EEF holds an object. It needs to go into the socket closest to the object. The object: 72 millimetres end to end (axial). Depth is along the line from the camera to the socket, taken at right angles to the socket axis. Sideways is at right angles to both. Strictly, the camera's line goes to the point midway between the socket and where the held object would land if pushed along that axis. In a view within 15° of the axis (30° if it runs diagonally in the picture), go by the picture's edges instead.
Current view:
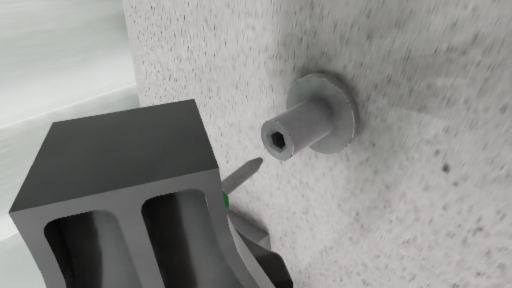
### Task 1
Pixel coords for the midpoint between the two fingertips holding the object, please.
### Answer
(176, 205)

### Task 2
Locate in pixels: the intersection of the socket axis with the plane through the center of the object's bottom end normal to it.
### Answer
(265, 146)

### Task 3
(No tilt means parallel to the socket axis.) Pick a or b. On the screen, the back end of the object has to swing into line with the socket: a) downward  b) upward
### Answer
b

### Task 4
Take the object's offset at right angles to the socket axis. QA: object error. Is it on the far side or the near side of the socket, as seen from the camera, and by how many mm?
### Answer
Far side, 8.6 mm

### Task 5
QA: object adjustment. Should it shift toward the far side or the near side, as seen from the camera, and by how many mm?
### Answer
Near side, 8.6 mm

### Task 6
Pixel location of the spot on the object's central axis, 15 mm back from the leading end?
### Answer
(241, 174)

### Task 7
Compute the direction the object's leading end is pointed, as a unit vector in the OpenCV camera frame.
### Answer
[0.63, -0.46, 0.62]

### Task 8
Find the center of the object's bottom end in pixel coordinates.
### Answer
(261, 159)

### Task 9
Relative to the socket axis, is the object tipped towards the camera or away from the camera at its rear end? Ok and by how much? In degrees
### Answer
2.7° towards

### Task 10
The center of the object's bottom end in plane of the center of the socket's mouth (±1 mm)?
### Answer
No

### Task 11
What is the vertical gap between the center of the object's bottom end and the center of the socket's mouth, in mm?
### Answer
7.5

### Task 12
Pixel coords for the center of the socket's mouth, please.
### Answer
(276, 140)
